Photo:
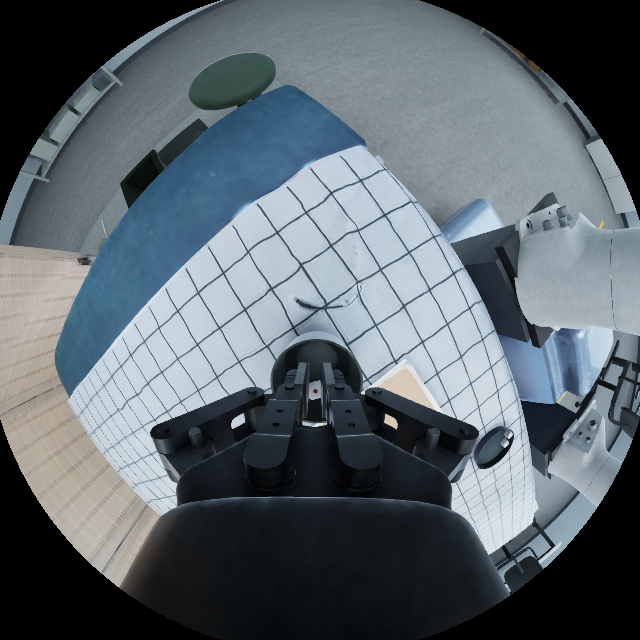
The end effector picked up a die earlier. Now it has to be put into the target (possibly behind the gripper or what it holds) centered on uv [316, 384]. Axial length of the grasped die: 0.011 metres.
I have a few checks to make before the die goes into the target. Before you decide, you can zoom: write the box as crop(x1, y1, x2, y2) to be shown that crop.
crop(220, 290, 380, 450)
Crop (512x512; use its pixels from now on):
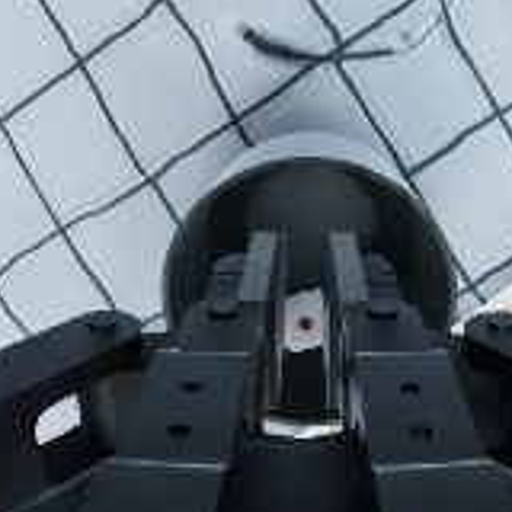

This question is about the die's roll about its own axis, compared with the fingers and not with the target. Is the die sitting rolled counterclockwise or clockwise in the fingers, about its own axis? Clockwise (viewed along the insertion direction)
Counterclockwise

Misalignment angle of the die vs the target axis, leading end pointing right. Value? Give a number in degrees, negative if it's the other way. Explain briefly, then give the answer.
Leading end at (306, 315)
10 mm back along its center line: (305, 323)
If it were straight, that would be at (305, 334)
The difference has a component of 0.0 px left
At about 4.68 px/mm, that's 0.0 / 4.68 = 0.0 mm
Its back end leans asin(0.0 / 10) = 0° that way
So: 0

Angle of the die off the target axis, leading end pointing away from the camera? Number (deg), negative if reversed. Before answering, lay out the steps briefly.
Leading end at (306, 315)
10 mm back along its center line: (305, 323)
If it were straight, that would be at (305, 334)
The difference has a component of 10.9 px toward the camera
At about 4.15 px/mm, that's 10.9 / 4.15 = 2.6 mm
Its back end leans asin(2.6 / 10) = 15° that way, so its leading end points away from the camera
So: 15

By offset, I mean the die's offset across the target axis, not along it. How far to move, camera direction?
4.3 mm away from the camera.
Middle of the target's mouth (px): (308, 302)
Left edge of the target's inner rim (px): (167, 295)
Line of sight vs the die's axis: 9°
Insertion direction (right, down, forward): [0.00, -0.13, 0.99]
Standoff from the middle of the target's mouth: 17.6 mm
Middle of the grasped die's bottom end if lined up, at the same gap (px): (308, 332)
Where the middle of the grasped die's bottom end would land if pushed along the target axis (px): (307, 286)
